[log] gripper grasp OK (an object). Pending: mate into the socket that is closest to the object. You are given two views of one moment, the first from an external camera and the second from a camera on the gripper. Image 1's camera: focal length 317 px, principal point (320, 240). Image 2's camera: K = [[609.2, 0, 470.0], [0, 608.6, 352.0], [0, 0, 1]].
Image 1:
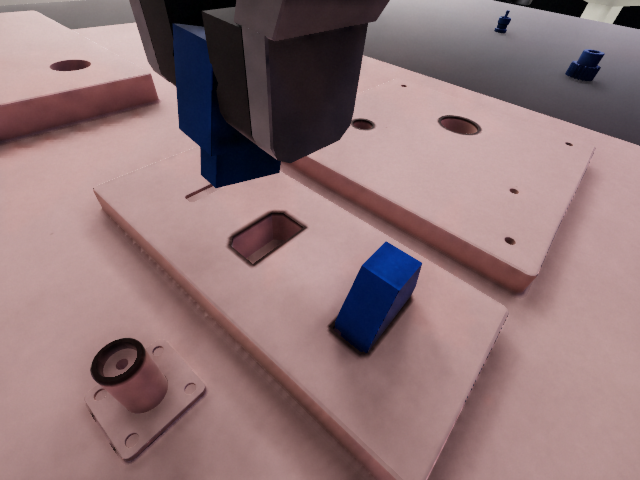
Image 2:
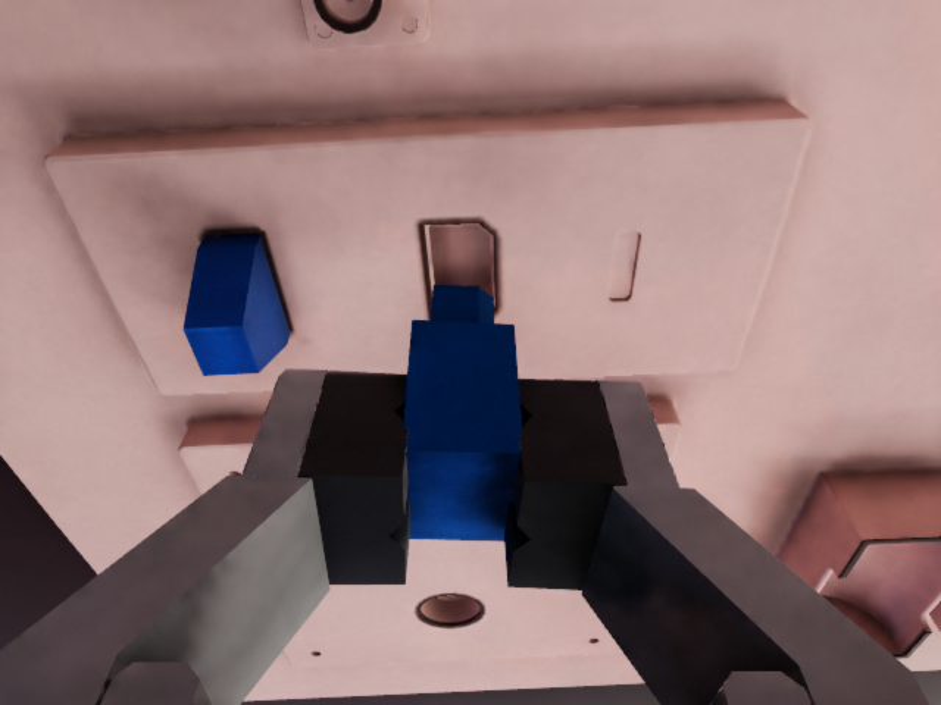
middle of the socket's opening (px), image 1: (266, 233)
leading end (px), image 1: (239, 171)
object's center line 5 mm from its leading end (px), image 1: (241, 150)
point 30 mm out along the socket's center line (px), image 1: (260, 136)
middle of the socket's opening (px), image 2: (462, 275)
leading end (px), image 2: (462, 329)
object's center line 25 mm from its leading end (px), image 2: (458, 496)
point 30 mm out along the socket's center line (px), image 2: (465, 394)
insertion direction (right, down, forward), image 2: [-0.03, -0.64, 0.77]
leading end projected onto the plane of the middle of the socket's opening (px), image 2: (459, 242)
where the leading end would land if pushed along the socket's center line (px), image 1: (248, 245)
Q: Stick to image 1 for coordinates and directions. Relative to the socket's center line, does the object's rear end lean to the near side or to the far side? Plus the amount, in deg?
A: far side, 5°
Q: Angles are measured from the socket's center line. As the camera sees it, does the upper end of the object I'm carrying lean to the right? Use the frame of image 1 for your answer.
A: Yes
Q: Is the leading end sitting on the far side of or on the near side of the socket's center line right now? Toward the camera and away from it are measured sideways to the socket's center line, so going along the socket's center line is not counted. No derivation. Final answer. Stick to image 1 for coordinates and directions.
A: near side
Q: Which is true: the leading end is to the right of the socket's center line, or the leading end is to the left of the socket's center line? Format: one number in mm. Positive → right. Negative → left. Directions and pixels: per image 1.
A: -5.2
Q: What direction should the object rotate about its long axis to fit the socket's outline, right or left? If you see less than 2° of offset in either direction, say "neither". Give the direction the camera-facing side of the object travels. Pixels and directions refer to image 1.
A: right
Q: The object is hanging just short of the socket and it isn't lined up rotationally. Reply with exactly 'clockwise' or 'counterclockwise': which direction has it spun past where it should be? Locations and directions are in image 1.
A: clockwise
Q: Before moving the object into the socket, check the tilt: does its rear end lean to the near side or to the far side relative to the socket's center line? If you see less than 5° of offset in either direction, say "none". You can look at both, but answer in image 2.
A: far side
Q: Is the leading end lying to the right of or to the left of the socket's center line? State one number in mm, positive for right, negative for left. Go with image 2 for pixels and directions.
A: -0.2
